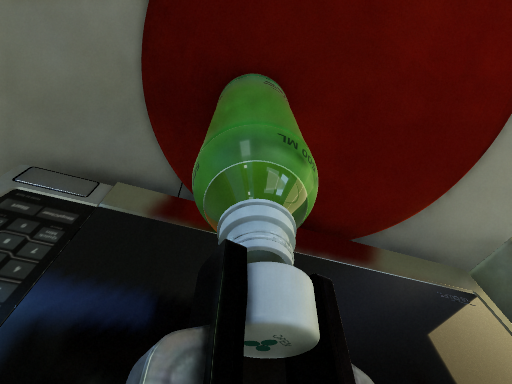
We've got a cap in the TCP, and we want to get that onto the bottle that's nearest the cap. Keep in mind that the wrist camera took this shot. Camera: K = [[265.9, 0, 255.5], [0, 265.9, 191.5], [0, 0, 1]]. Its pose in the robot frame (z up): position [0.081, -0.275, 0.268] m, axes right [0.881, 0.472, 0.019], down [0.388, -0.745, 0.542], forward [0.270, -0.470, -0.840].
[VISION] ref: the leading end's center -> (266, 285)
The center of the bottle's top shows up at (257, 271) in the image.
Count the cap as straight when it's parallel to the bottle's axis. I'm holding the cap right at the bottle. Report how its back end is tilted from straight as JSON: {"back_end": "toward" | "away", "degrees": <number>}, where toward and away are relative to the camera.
{"back_end": "away", "degrees": 9}

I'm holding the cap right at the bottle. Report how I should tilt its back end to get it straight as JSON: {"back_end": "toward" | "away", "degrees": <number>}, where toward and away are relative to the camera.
{"back_end": "toward", "degrees": 9}

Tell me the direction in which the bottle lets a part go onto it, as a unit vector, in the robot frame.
[0.00, 0.00, -1.00]

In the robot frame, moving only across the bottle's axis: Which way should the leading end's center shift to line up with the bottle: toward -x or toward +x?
-x

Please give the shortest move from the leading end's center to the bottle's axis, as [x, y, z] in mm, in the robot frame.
[-2.1, -1.5, 0.0]

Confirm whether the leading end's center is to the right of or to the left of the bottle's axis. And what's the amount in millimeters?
2.6 mm right

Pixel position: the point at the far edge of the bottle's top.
(259, 294)

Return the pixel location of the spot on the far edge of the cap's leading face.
(267, 305)

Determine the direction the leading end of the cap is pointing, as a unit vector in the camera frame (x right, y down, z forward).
[0.02, -0.67, 0.74]

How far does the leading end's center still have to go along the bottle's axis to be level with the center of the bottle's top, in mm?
5.9 mm

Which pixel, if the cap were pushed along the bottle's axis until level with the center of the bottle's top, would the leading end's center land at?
(265, 271)

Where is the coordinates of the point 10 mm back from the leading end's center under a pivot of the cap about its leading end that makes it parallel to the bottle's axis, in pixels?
(268, 313)
